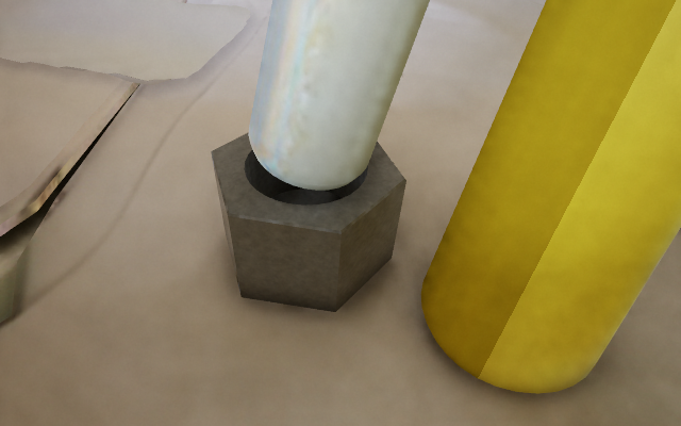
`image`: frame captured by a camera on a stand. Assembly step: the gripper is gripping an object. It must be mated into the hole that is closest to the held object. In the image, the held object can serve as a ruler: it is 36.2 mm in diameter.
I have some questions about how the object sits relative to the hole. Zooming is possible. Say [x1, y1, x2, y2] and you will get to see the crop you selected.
[230, 0, 520, 290]
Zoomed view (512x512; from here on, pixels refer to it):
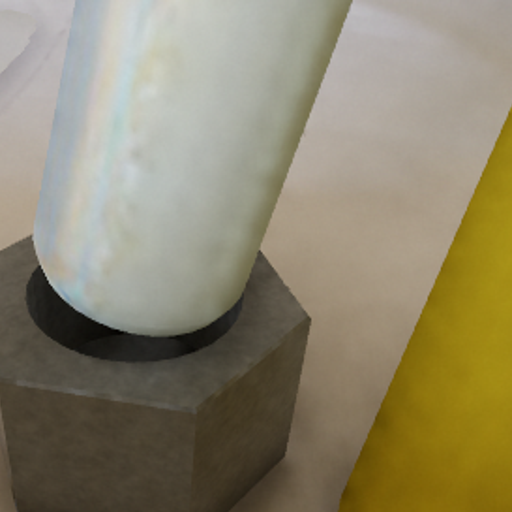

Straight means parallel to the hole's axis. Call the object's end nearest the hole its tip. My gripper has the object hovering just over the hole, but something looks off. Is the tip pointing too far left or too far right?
Too far left.
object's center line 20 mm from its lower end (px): (166, 165)
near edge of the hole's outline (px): (135, 362)
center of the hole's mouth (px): (135, 290)

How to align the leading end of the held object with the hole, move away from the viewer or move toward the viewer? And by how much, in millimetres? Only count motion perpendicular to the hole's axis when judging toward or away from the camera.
0.6 mm toward
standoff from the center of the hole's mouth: 4.9 mm
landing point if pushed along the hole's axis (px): (138, 288)
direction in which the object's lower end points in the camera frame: [-0.26, 0.65, 0.71]

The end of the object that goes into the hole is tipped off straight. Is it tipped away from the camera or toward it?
away

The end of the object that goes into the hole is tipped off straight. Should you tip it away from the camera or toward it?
toward
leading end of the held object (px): (138, 264)
